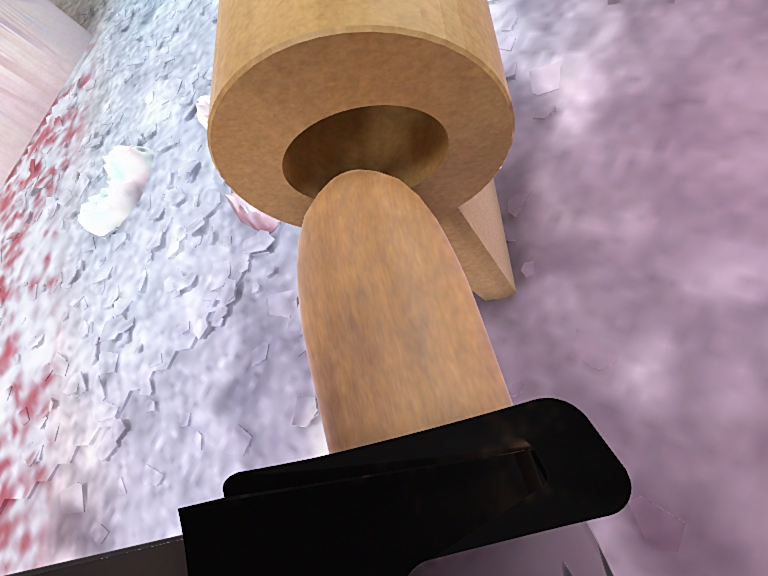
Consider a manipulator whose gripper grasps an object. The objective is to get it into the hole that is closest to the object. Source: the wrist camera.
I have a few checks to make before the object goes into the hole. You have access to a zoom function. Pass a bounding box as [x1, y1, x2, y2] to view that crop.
[140, 20, 550, 430]
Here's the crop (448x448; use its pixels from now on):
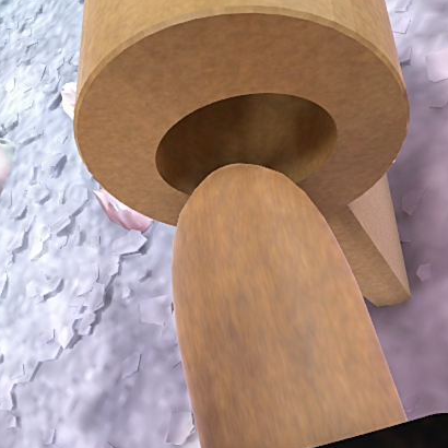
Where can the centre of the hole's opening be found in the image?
[245, 154]
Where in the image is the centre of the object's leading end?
[226, 174]
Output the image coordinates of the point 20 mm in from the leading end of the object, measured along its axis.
[257, 281]
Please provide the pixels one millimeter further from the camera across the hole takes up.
3.8
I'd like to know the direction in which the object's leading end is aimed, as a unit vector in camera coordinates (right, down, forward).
[-0.27, -0.90, 0.34]
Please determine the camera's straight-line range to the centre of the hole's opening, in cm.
9.0 cm
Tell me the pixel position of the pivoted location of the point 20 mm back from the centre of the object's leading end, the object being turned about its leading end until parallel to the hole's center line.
[232, 282]
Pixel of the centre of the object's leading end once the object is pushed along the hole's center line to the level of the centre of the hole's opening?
[225, 162]
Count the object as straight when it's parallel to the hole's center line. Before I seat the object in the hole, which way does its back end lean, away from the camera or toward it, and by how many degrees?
Away from the camera, by 2.4 degrees.
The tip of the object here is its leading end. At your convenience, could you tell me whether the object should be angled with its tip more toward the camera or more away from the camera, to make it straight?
Away
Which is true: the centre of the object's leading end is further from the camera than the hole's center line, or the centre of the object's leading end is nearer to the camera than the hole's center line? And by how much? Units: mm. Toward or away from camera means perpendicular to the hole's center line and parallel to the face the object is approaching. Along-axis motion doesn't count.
2.1 mm further
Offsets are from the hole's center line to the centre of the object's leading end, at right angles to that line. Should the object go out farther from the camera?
No
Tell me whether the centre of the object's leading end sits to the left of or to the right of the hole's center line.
Left
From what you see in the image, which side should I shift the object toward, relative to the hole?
The right
